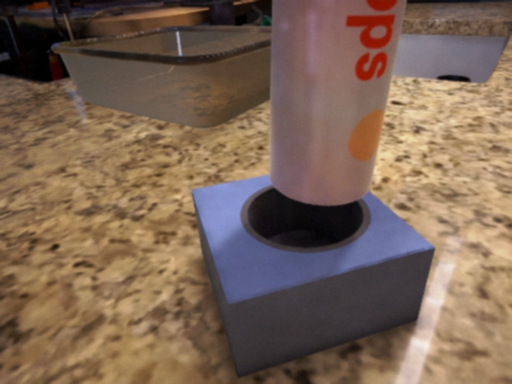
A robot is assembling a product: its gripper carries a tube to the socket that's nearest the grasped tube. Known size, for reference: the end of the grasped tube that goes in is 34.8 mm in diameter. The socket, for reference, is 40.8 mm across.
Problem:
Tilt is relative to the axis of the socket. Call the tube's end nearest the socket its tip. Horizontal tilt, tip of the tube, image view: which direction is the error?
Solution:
Left
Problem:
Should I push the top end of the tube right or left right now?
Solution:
Left
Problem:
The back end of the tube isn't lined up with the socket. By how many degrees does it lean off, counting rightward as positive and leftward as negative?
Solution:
+4.0°
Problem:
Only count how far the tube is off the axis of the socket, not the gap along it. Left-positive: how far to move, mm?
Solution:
4.8 mm
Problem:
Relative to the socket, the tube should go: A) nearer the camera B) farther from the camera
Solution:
A
